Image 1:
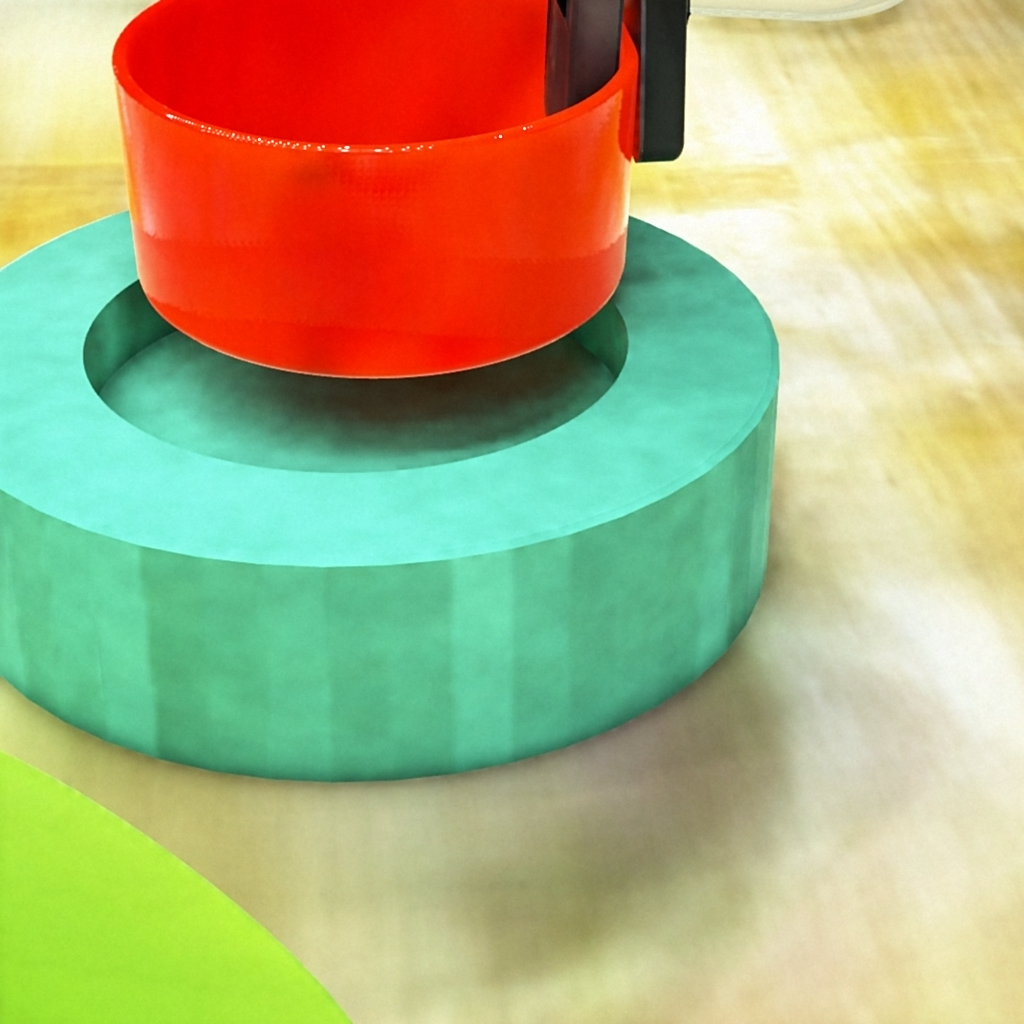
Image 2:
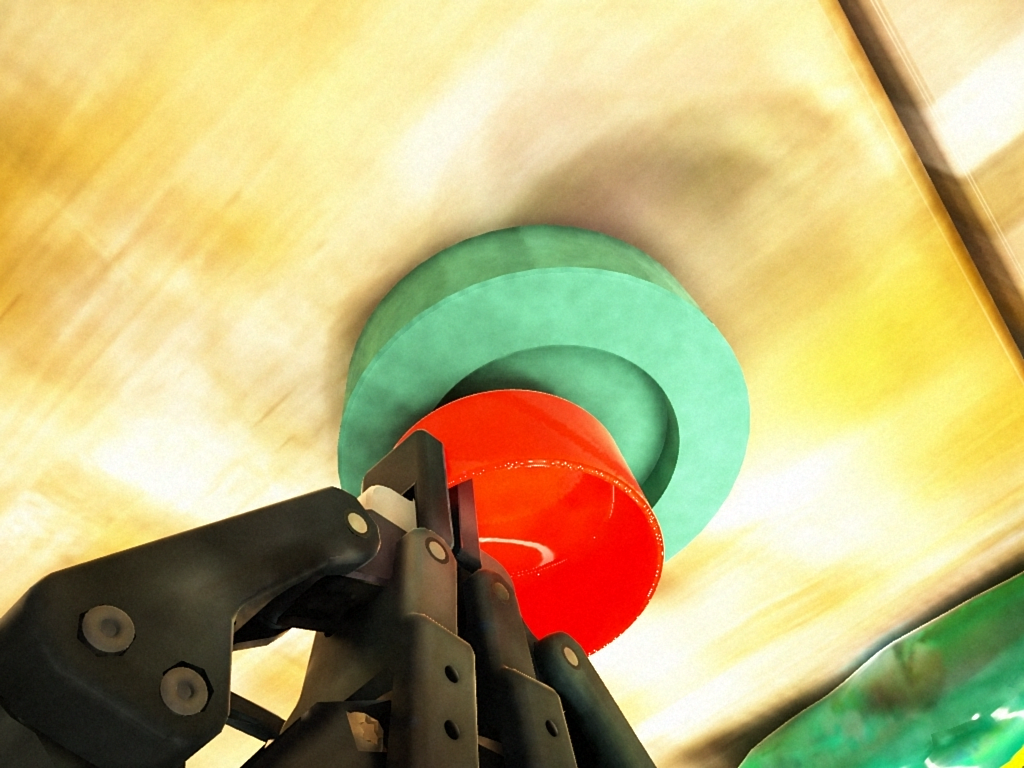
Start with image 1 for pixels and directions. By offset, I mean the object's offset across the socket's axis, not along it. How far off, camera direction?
15.3 mm too far from the camera.
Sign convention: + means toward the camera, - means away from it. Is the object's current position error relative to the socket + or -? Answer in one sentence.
The error is -.
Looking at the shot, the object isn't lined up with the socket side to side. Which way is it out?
Right
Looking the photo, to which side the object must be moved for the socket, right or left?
Left
